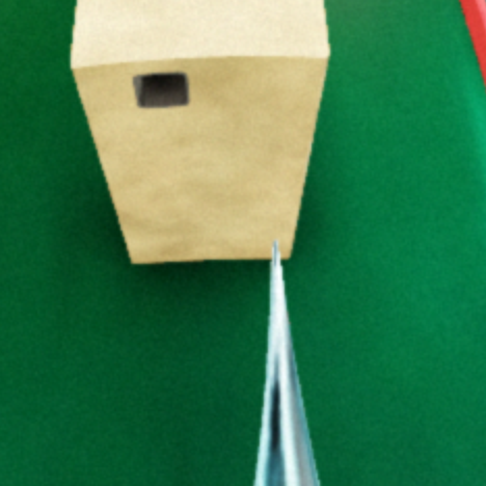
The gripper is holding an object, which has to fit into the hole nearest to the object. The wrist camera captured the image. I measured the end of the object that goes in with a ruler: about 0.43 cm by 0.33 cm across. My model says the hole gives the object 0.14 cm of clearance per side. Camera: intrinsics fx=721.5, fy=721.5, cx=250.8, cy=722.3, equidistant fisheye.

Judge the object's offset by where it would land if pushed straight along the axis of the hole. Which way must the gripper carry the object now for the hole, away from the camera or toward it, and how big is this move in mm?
Away from the camera, 3.8 mm.
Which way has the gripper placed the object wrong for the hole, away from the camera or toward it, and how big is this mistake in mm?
Toward the camera, 3.8 mm.
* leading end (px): (274, 245)
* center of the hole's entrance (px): (161, 90)
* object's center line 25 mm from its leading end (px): (285, 460)
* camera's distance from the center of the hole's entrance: 10.3 cm
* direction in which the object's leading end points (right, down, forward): [-0.04, -0.98, -0.21]
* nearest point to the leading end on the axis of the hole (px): (160, 263)
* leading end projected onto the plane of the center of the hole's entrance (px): (265, 70)
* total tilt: 2 degrees
